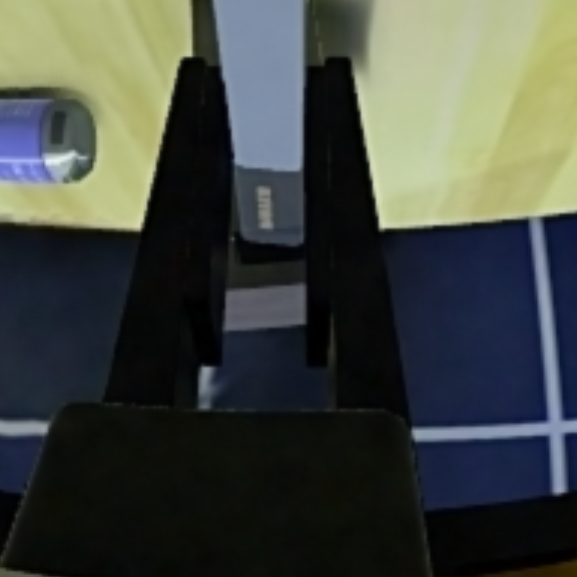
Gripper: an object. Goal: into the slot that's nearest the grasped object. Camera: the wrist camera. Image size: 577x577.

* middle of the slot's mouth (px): x=275, y=245
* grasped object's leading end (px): x=273, y=237
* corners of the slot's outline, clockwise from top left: x=232, y=232, x=314, y=224, x=318, y=258, x=234, y=266
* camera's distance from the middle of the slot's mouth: 17.7 cm
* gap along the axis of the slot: 5 mm
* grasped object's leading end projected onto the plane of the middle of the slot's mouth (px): x=274, y=244
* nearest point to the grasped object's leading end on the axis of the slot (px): x=274, y=238
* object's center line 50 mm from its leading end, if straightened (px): x=260, y=143
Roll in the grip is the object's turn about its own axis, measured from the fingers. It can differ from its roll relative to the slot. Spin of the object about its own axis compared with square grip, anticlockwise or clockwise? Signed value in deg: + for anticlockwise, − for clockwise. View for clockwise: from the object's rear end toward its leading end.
-6.9
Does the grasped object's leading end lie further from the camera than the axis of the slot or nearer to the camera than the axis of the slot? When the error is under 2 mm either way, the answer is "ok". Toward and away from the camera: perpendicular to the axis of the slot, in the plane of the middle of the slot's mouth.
ok
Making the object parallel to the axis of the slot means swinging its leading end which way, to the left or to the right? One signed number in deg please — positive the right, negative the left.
1.9
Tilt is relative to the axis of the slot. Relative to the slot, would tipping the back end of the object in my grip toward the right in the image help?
No
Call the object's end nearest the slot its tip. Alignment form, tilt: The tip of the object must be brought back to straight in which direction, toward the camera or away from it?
The tip must be brought back 7.3° away from the camera.
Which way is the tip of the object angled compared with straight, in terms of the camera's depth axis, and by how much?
Toward the camera, 7.3°
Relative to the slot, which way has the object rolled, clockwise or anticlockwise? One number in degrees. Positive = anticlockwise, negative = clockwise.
-12.1
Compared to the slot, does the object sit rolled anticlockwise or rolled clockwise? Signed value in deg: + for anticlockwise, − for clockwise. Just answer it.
-12.1
